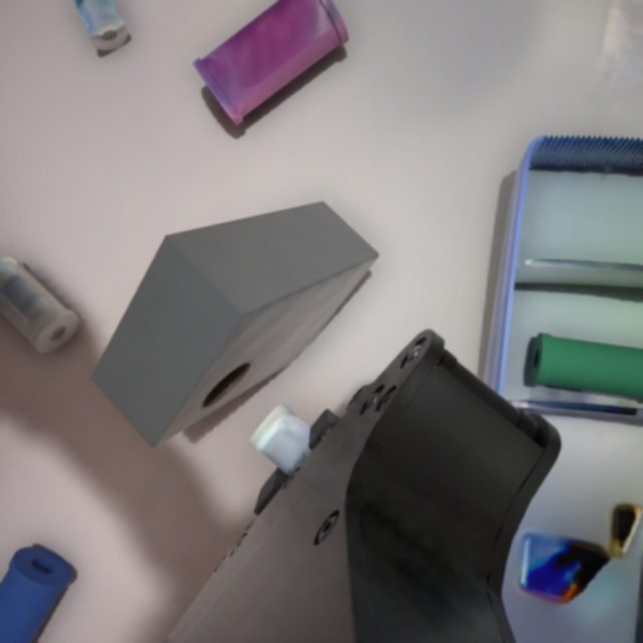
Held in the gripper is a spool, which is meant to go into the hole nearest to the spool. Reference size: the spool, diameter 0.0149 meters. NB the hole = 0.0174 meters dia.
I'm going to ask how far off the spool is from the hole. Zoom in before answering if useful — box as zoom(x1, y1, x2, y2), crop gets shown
zoom(180, 310, 370, 500)
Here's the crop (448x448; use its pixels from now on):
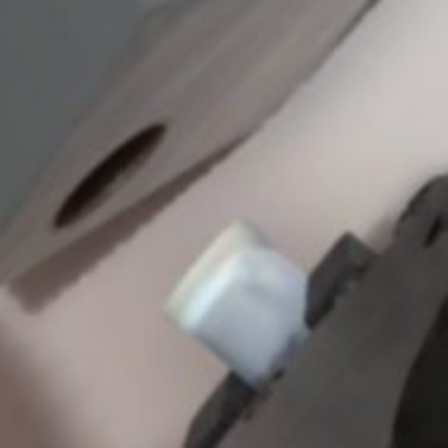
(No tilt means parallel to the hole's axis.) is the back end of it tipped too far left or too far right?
right
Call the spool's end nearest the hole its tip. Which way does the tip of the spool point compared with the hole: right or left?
Left
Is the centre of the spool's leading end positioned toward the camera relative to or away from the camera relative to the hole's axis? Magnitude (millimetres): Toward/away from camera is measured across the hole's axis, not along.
away, 1.5 mm
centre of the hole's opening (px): (110, 176)
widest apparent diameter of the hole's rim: 151 px
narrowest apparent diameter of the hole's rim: 31 px
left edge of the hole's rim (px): (55, 228)
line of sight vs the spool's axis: 82.7 deg
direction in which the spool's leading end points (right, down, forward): [-0.77, -0.61, 0.16]
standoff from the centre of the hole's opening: 15.3 mm
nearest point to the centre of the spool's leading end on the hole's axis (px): (198, 269)
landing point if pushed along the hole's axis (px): (117, 173)
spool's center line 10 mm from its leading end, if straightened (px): (262, 328)
